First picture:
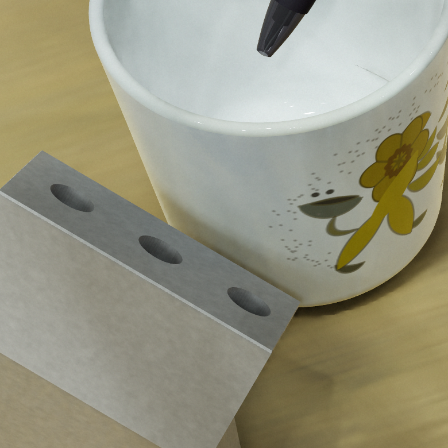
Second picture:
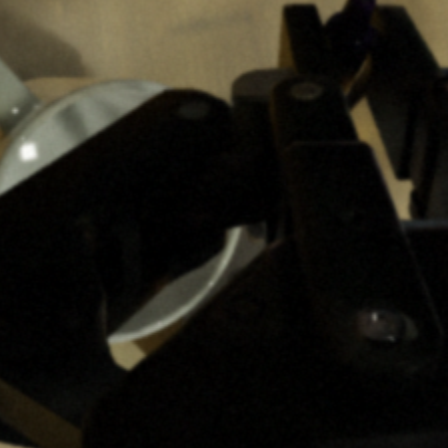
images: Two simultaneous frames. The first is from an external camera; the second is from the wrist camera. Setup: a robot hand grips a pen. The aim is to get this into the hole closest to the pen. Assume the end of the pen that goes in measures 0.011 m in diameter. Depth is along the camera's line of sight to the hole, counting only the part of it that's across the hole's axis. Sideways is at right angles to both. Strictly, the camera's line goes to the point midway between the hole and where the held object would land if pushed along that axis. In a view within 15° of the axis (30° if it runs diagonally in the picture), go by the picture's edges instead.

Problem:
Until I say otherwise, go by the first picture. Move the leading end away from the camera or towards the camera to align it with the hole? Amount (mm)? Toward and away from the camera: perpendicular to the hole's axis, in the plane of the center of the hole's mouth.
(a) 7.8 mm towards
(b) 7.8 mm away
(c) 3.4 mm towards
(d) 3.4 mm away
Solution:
c
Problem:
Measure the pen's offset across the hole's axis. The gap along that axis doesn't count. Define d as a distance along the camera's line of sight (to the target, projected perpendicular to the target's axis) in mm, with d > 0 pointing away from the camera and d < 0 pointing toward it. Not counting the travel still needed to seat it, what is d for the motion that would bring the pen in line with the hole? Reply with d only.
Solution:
-3.4
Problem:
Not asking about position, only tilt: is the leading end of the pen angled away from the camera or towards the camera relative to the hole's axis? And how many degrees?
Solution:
1 degree away
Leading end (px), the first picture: [263, 53]
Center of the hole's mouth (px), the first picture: [160, 249]
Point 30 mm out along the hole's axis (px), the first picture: [216, 148]
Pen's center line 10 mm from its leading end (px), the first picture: [282, 18]
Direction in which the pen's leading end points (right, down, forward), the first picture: [-0.44, 0.82, 0.38]
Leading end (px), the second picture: [254, 238]
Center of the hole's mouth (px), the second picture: [243, 281]
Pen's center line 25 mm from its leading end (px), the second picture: [266, 213]
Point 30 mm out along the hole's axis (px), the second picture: [254, 259]
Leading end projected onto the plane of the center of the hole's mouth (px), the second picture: [234, 282]
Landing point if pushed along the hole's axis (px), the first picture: [158, 242]
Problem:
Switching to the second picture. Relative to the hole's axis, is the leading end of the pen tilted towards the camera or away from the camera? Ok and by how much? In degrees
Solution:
1 degree away
